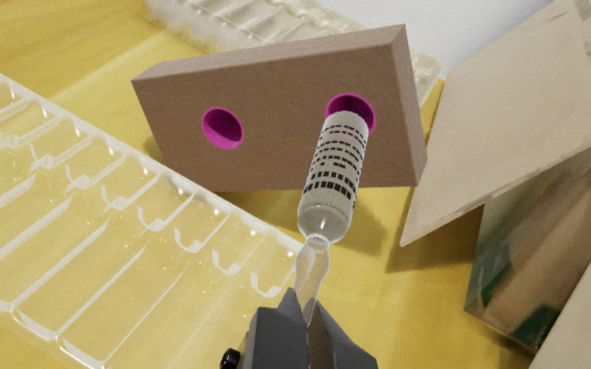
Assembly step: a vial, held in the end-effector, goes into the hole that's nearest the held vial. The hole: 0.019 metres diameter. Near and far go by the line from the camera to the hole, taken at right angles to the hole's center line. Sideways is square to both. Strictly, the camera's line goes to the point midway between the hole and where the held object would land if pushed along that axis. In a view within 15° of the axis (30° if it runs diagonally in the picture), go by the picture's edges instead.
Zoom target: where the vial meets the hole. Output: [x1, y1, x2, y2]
[230, 60, 430, 260]
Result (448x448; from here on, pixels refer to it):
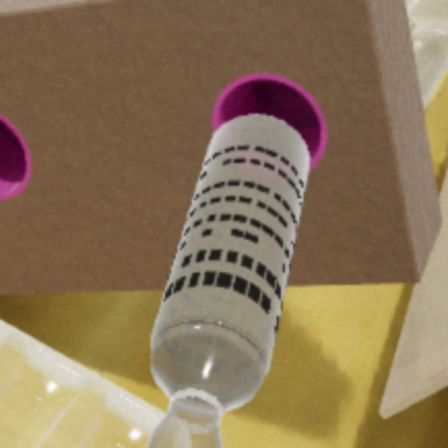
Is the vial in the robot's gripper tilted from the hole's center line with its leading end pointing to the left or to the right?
left
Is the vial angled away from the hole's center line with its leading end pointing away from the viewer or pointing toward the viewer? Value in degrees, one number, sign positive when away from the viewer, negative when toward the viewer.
-3
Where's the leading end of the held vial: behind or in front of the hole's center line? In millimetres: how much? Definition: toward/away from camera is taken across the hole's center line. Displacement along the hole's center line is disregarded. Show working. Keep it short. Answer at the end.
Leading end at (260, 152), hole at (268, 129)
Gap along the axis ≈ 4.7 mm
Pushed straight in, it lands at (267, 140)
Its miss has a component of 10.1 px away from the viewer
Scale that way ≈ 4.9 px/mm
Offset = 10.1 / 4.9 = 2.1 mm
Final answer: behind, 2.1 mm
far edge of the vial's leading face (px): (236, 186)
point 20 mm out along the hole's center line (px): (233, 181)
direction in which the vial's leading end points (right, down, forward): [0.21, -0.66, 0.72]
